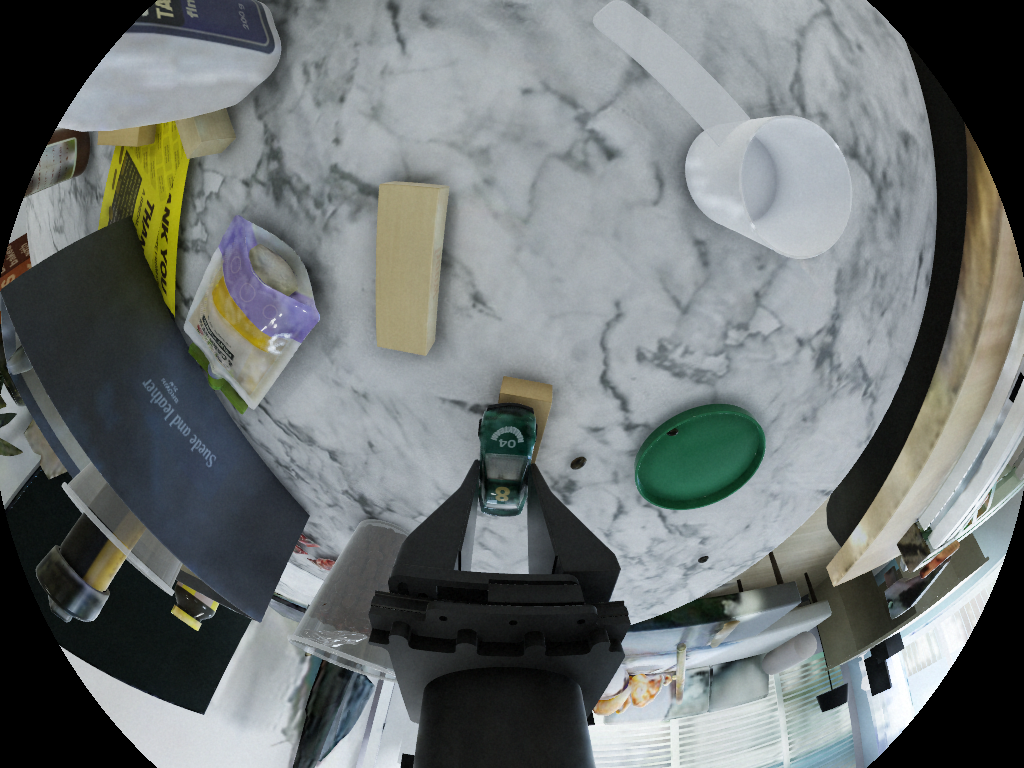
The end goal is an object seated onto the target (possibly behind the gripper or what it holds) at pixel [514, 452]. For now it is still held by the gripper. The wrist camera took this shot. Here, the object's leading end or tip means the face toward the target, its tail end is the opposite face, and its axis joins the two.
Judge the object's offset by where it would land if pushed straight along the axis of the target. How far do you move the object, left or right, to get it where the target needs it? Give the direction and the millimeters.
5 mm right

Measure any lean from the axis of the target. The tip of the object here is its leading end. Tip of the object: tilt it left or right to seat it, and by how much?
Right by 6°

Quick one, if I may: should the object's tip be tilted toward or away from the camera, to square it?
Toward

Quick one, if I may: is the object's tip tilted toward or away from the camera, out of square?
Away

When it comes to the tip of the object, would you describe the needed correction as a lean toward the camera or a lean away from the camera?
Toward

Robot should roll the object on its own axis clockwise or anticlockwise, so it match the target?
clockwise

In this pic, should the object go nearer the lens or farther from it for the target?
Farther
